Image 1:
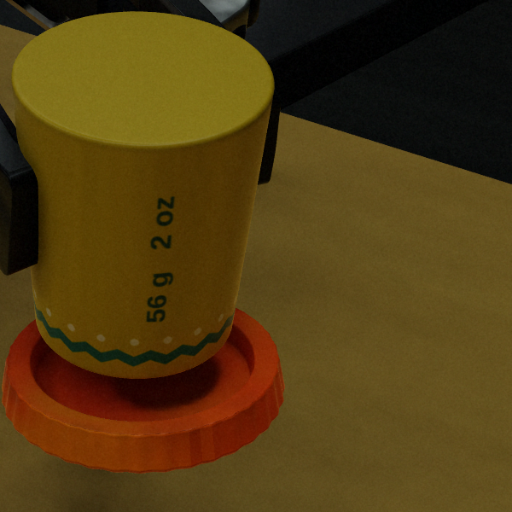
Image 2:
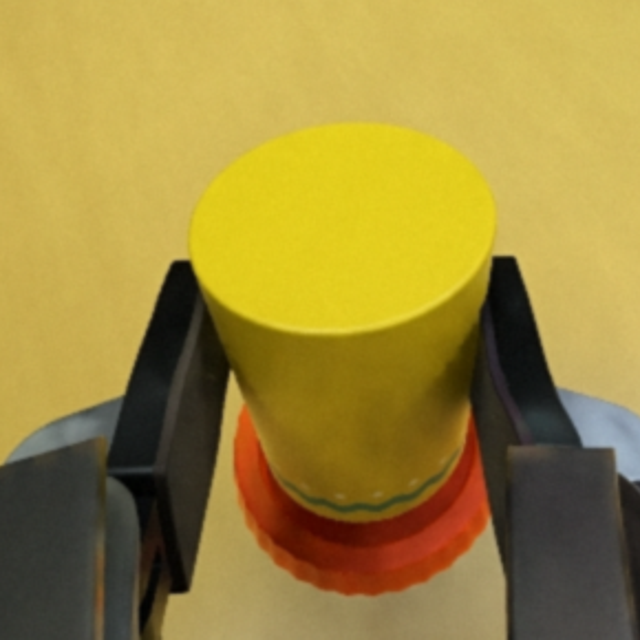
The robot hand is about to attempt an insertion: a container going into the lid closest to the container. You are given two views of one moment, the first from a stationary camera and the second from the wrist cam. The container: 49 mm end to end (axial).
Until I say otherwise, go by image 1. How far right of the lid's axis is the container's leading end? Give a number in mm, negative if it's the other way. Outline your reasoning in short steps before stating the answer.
Bottom at (134, 317), lid at (142, 357)
Gap along the axis ≈ 6.9 mm
Pushed straight in, it lands at (135, 350)
Its miss has a component of 7.3 px left
Scale that way ≈ 5.68 px/mm
Offset = 7.3 / 5.68 = 1.3 mm
Answer: -1.3

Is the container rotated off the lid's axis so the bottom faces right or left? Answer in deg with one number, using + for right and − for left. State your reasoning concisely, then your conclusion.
Bottom at (134, 317)
30 mm back along its center line: (139, 173)
If it were straight, that would be at (130, 163)
The difference has a component of 9.0 px right
At about 6.03 px/mm, that's 9.0 / 6.03 = 1.5 mm
Its back end leans asin(1.5 / 30) = 3° that way, so its bottom points left
Answer: -3

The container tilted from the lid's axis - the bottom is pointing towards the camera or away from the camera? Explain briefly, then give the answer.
If it were straight, the container would be seen about 59° from end-on
It's seen about 52° from end-on
Its back end leans 59 - 52 = 7° towards the camera, so its bottom points away from the camera
Answer: away

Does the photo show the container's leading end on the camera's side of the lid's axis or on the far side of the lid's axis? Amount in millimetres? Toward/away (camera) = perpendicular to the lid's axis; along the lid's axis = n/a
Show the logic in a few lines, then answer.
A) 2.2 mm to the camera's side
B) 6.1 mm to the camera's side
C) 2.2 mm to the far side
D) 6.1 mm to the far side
Image 1: bottom at (134, 317), lid at (142, 357)
Image 2: bottom at (366, 424), lid at (368, 428)
Let g be the gap along the axis, d the offset away from image 1's camera, and s the offset to the right in image 1
s ≈ -1.3 mm
In image 1 it looks 7.0 mm out along the axis: 0.84 g + 0.54 d = 7.0
In image 2 it looks 0.8 mm out along the axis: 0.45 g - 0.73 d + 0.51 s = 0.8
Solving: g = 6.9 mm, d = 2.2 mm
Answer: C
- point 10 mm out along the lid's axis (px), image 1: (141, 308)
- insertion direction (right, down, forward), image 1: [0.01, 0.86, 0.52]
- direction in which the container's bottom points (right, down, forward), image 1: [-0.05, 0.79, 0.61]
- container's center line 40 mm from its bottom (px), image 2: (348, 257)
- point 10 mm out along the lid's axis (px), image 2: (363, 401)
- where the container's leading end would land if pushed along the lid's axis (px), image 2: (368, 442)

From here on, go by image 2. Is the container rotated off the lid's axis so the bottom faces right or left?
left

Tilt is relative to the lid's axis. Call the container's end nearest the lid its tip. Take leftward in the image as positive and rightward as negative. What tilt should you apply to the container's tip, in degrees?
-2°
